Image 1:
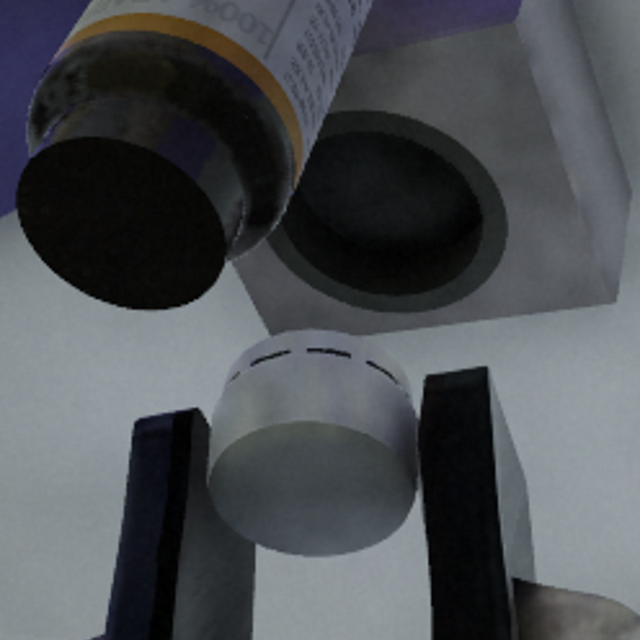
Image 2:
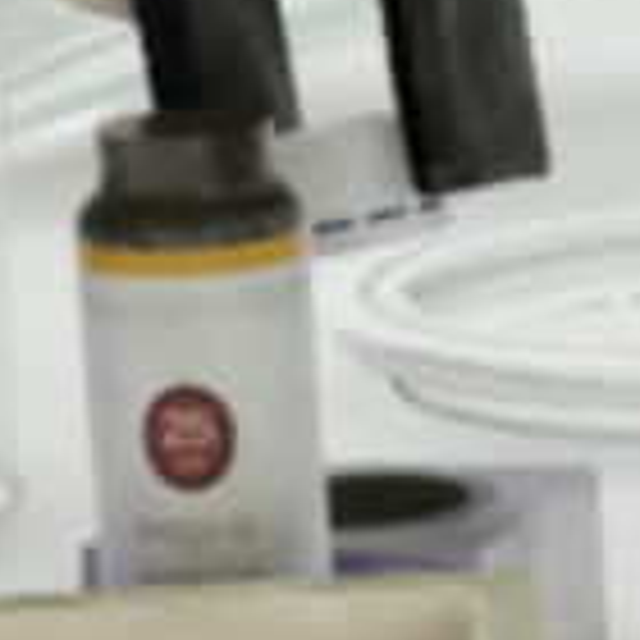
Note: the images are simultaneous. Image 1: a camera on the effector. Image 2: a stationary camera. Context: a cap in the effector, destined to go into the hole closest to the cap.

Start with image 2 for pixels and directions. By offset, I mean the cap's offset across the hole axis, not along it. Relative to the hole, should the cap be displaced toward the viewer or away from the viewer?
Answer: Toward the viewer
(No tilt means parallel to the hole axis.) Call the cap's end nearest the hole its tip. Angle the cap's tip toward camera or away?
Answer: away
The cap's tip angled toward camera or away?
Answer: toward
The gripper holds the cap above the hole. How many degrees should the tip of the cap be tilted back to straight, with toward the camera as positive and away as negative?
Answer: -7°
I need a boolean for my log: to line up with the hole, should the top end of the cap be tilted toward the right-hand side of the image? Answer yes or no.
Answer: yes
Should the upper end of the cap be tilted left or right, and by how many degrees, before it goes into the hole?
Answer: Right, 8 degrees
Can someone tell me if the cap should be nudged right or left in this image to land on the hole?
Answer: It should be nudged left.
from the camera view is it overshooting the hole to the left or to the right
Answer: to the right
